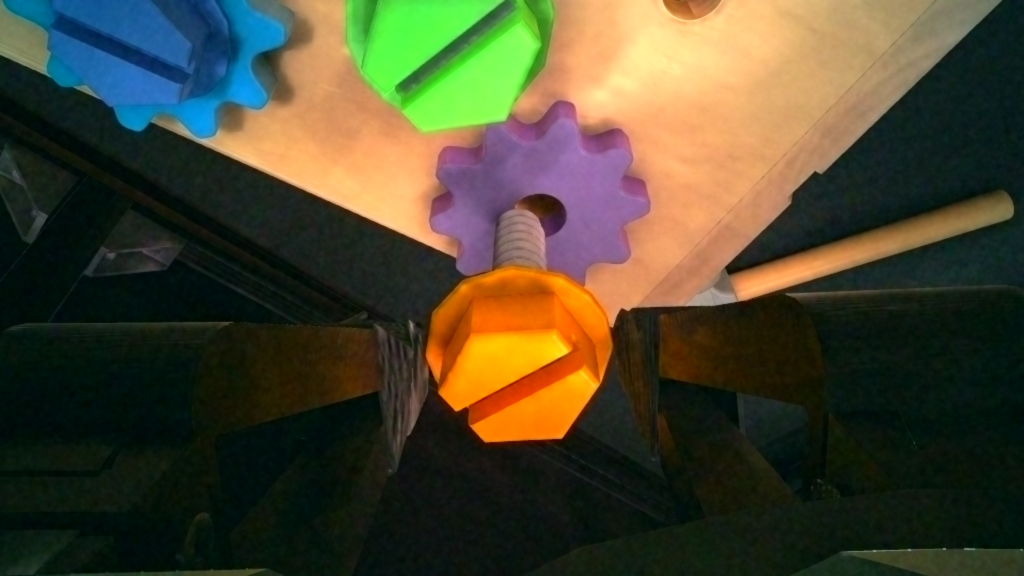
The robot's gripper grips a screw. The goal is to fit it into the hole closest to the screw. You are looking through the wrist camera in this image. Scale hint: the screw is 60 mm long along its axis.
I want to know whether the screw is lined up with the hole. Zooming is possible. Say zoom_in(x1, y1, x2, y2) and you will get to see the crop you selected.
zoom_in(380, 150, 630, 400)
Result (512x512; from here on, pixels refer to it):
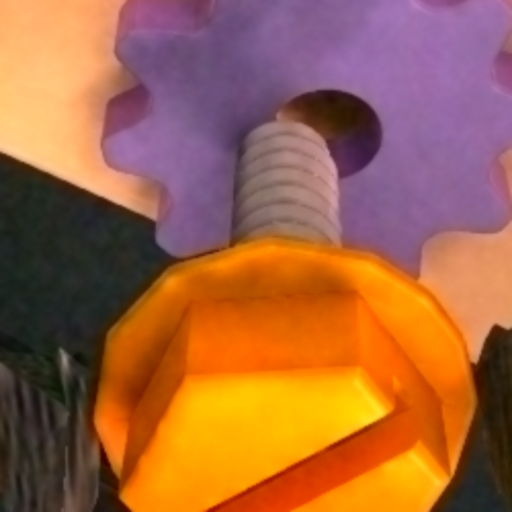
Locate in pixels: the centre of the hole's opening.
x=325, y=137
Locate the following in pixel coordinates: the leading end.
x=283, y=159
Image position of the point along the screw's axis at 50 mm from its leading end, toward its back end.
x=279, y=417
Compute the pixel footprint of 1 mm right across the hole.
8.4
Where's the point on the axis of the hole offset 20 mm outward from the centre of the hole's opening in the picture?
x=331, y=245
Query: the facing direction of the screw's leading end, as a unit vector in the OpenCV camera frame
[0.01, -0.52, 0.85]
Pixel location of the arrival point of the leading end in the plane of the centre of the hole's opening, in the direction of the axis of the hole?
x=282, y=137
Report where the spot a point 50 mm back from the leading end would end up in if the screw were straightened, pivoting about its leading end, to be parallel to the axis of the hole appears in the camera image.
x=289, y=489
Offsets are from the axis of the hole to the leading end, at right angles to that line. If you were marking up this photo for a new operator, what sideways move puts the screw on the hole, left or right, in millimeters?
Right, 5.1 mm
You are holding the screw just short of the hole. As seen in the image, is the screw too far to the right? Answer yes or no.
No
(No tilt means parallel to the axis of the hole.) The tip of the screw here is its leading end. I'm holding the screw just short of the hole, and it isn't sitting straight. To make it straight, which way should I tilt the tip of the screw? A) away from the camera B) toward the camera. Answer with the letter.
B
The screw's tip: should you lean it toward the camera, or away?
toward
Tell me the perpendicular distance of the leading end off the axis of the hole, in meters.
0.0051 m
